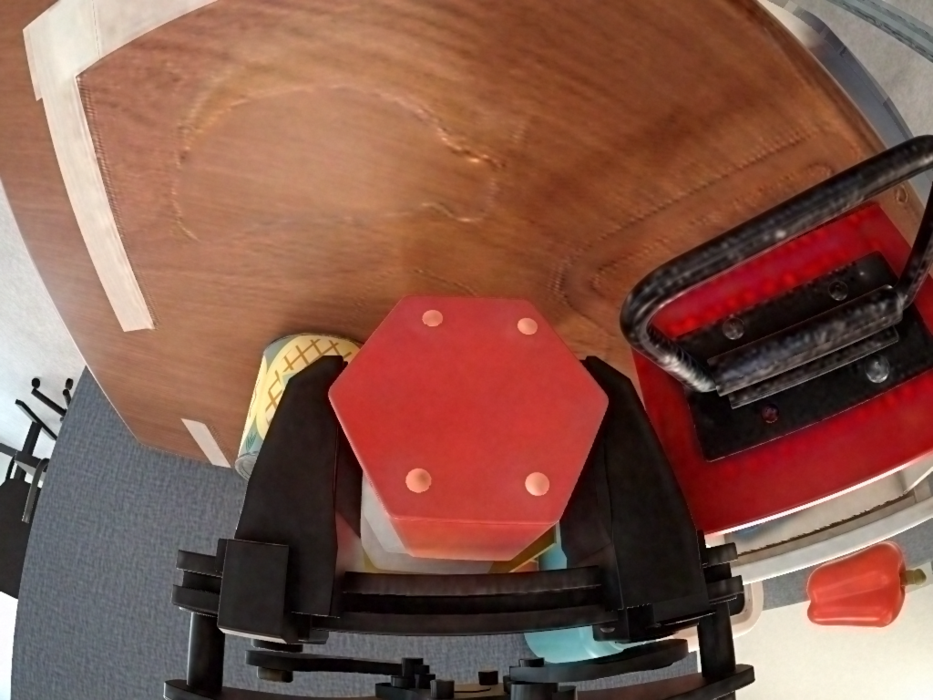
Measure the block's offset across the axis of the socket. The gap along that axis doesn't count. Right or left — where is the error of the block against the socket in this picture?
Right

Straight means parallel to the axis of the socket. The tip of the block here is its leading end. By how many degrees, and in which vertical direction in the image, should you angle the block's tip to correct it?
13° up

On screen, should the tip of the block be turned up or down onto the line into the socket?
up

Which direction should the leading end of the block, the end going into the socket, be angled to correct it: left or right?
right
